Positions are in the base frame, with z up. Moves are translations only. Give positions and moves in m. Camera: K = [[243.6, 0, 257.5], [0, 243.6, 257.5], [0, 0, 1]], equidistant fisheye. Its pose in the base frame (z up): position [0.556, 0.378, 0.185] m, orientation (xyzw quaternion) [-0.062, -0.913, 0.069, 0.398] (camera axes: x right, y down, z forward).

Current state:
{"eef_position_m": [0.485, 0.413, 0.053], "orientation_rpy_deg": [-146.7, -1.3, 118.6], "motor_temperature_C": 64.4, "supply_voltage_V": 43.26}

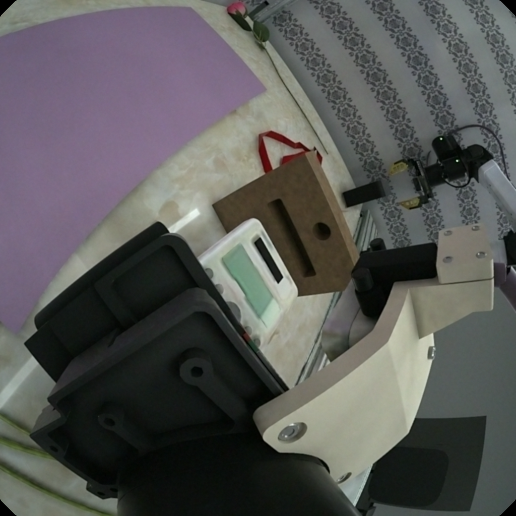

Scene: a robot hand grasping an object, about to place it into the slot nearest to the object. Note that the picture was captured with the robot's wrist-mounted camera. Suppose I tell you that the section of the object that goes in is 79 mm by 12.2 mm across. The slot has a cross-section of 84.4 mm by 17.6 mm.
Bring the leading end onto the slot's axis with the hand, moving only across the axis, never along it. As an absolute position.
[0.485, 0.414, 0.051]
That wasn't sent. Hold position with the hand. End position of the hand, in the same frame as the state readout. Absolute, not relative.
[0.485, 0.413, 0.053]
